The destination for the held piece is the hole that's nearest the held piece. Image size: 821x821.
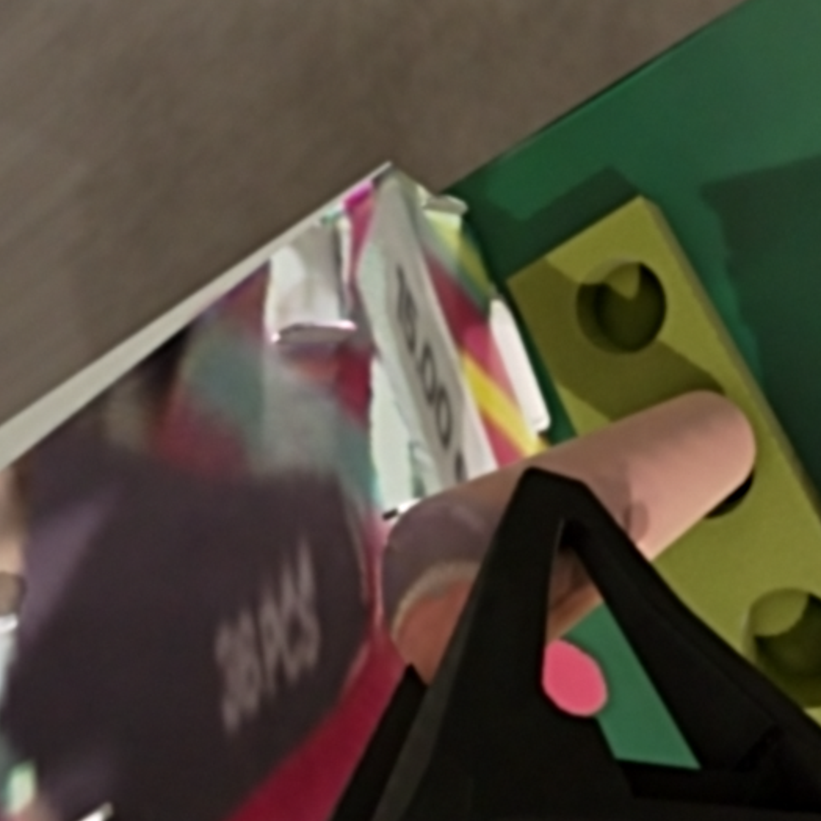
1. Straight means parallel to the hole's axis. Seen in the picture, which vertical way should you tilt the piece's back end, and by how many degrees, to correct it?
Up, 4°

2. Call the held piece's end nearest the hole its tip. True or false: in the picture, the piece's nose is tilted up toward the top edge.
True

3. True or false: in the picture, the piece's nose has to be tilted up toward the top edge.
False

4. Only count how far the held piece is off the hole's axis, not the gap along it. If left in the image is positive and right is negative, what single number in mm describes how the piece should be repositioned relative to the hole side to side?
+4 mm

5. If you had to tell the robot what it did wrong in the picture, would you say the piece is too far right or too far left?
I'd say it's too far right.

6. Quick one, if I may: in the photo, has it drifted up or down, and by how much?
Up, 10 mm

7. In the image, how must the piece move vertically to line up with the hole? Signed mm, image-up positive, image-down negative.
-10 mm

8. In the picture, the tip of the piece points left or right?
right

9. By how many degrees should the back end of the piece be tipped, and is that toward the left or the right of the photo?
10°, toward the right.

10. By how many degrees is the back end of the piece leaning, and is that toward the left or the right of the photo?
10°, toward the left.
